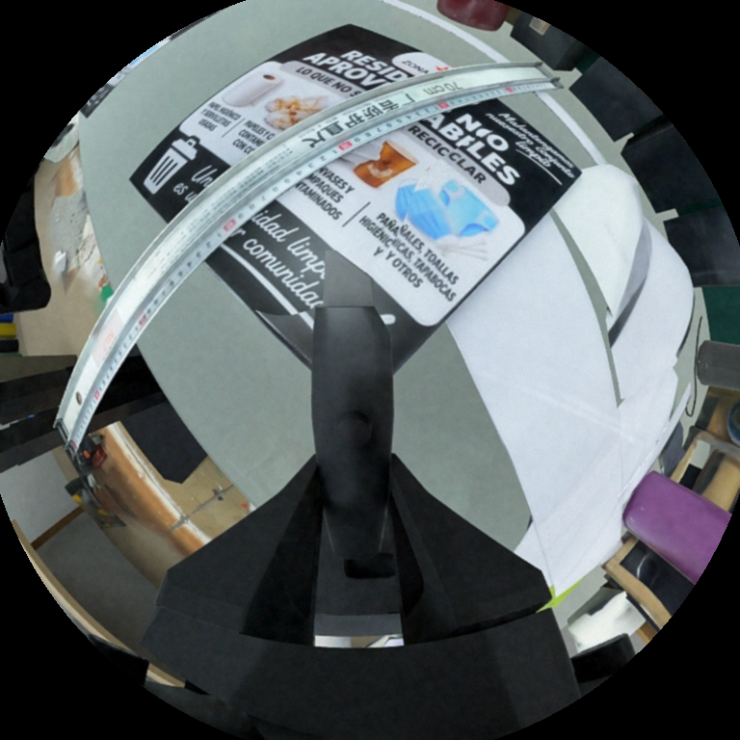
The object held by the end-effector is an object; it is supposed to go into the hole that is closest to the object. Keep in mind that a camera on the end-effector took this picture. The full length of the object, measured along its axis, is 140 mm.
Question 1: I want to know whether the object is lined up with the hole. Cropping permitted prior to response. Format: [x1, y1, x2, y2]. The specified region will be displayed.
[230, 390, 470, 630]
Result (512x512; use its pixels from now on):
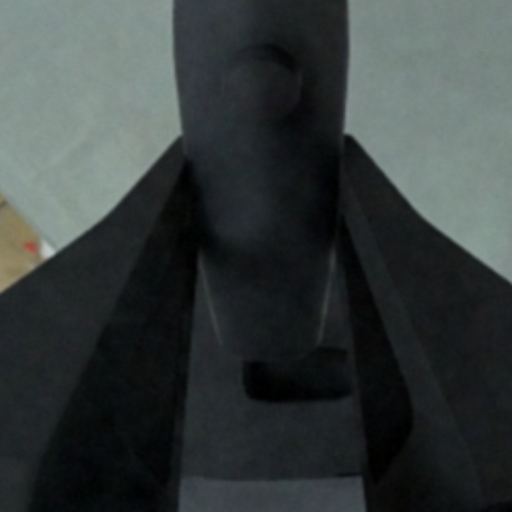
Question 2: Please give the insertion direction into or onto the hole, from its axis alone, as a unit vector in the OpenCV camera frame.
[-0.01, 0.99, 0.13]
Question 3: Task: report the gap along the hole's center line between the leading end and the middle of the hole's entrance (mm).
8.0
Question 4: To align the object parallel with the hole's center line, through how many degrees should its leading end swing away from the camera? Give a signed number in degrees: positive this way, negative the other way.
-14
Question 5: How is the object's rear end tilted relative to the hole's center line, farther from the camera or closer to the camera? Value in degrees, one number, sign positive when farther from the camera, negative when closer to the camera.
-14
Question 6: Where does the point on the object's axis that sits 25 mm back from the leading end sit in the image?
(268, 291)
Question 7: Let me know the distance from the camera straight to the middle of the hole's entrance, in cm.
15.9 cm
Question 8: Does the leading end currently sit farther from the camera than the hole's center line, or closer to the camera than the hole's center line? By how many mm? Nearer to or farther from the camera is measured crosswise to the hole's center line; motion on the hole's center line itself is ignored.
3.3 mm farther
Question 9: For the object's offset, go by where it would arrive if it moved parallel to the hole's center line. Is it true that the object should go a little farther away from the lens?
No
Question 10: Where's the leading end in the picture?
(269, 345)
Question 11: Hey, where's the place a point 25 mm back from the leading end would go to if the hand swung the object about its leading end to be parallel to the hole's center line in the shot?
(268, 273)
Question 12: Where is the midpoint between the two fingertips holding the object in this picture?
(265, 159)
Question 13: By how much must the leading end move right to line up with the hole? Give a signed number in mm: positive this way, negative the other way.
7.6
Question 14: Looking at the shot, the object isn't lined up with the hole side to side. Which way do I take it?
Right
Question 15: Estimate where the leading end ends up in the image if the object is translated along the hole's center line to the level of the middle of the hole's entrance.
(270, 364)
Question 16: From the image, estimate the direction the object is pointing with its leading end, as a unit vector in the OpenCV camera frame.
[-0.02, 0.93, 0.36]
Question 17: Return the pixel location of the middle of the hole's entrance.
(300, 373)
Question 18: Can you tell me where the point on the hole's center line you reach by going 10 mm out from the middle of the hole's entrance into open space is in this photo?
(300, 349)
